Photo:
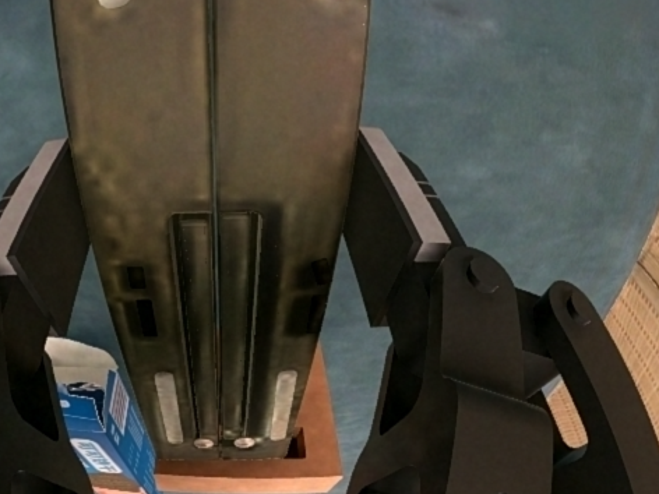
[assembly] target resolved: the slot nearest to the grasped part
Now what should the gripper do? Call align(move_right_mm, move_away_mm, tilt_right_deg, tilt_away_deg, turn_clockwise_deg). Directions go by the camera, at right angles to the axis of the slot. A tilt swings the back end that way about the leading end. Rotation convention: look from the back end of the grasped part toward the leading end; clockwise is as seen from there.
align(9.8, 5.8, 6, -2, 1)

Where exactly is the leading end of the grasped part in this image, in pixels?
(220, 445)

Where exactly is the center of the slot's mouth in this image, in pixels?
(244, 441)

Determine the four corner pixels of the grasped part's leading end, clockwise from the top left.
(159, 429), (282, 428), (285, 458), (155, 460)

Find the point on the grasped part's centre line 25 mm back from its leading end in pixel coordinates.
(219, 415)

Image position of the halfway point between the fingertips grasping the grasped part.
(213, 167)

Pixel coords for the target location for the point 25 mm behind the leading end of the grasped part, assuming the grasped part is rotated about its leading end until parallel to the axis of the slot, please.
(225, 419)

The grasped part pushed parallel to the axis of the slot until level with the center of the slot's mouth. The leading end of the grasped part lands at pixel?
(220, 448)
